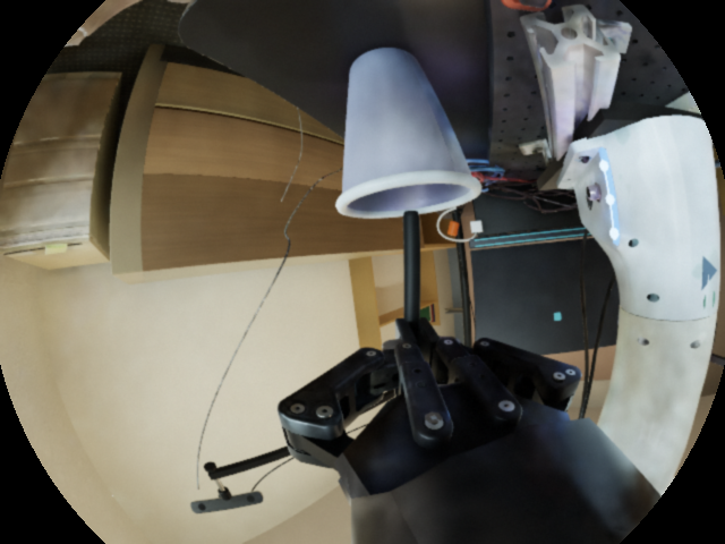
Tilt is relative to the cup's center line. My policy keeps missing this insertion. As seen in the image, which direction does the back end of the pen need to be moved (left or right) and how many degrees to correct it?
Right, 6 degrees

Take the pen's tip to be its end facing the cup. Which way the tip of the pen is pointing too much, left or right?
It points too much to the right.

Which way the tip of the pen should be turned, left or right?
It should be turned to the left.
